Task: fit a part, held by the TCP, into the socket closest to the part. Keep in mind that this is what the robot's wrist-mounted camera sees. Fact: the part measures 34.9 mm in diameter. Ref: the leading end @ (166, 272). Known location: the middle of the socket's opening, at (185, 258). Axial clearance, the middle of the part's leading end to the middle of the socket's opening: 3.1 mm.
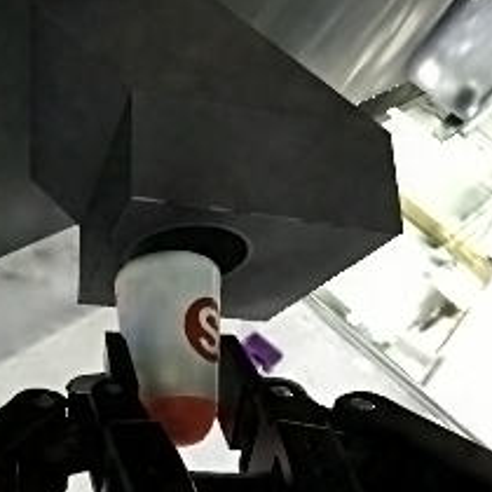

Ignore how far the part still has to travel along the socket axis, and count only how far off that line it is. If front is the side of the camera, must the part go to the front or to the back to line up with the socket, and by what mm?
To the front, 2.6 mm.
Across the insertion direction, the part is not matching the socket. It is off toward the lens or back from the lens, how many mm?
Back from the lens, 2.6 mm.
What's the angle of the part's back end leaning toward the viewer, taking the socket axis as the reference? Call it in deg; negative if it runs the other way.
-1
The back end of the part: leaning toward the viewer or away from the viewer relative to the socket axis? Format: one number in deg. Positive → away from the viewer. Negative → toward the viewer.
1
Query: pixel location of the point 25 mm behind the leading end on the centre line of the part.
(168, 342)
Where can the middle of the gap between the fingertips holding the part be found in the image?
(165, 357)
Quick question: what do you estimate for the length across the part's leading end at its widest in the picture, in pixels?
100
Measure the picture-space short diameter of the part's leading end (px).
44
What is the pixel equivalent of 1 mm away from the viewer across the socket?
1.5
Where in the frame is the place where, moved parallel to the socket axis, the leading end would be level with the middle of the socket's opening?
(166, 263)
